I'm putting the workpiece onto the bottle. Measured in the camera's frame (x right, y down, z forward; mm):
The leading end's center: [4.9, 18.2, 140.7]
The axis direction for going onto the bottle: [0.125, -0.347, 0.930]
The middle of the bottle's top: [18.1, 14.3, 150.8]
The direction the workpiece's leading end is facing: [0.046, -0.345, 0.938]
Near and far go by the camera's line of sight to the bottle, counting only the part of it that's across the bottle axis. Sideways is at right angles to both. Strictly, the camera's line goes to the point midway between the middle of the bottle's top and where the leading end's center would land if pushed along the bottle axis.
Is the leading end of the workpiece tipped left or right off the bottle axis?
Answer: Left
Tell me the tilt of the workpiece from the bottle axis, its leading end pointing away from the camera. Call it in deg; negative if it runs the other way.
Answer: 0.6
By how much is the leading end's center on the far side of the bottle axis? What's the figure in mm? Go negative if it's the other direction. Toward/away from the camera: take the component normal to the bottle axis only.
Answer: 1.0
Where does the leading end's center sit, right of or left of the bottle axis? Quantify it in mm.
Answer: Left, 11.7 mm
